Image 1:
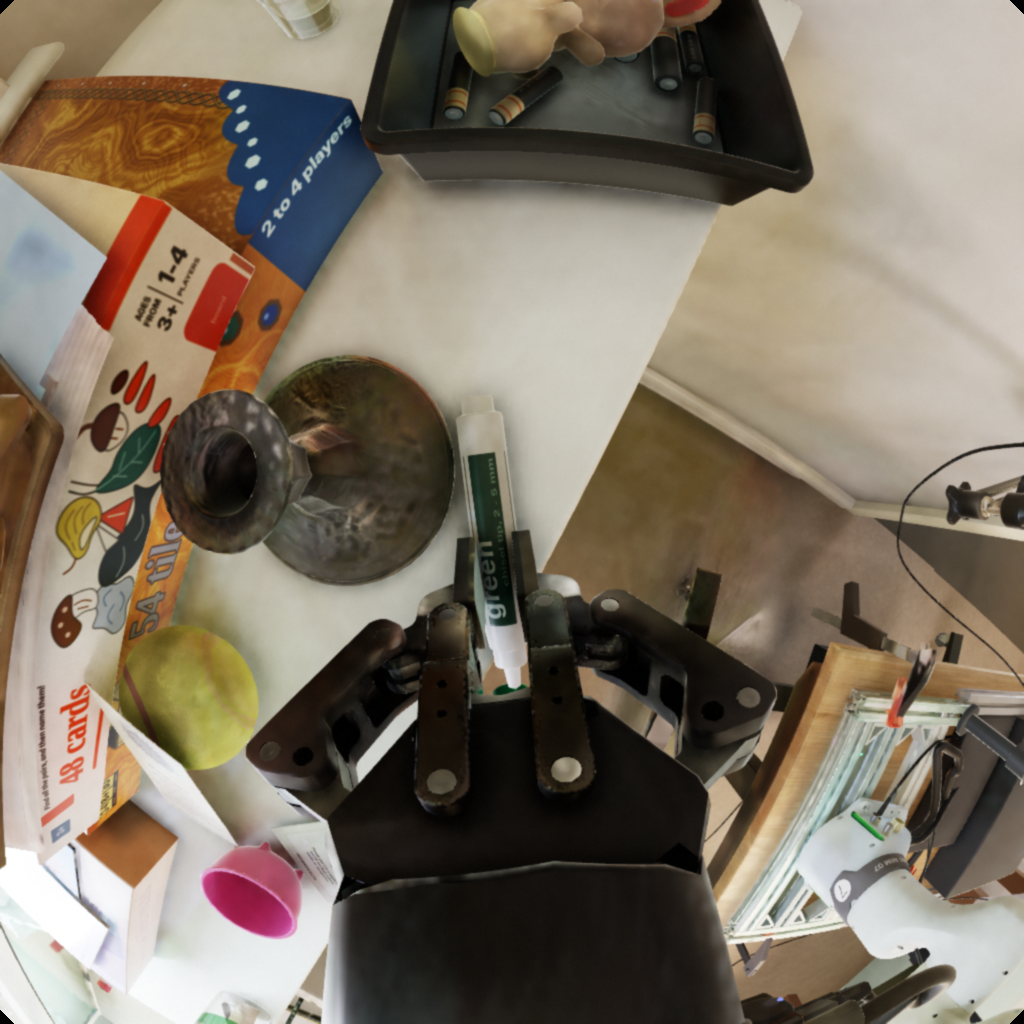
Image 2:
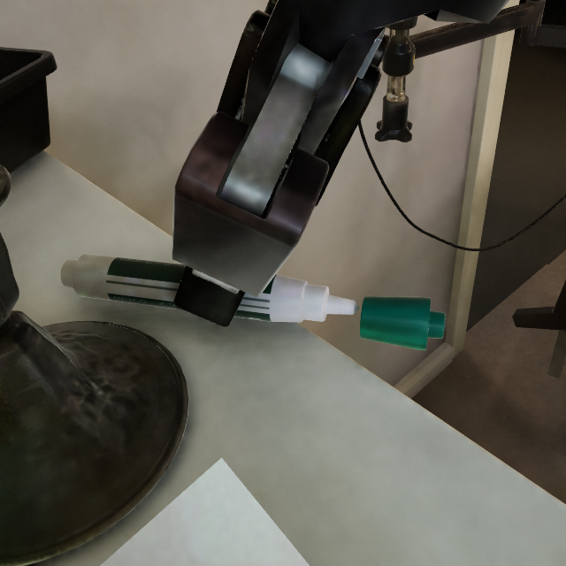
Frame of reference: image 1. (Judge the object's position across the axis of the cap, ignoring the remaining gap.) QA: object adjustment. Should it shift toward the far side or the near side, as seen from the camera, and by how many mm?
Far side, 2.4 mm
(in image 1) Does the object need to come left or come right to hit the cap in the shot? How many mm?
Left, 1.8 mm
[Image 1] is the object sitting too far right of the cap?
yes
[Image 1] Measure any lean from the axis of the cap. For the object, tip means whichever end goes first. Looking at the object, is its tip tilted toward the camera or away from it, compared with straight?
away
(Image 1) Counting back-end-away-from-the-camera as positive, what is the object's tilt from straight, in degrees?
-1.5 degrees
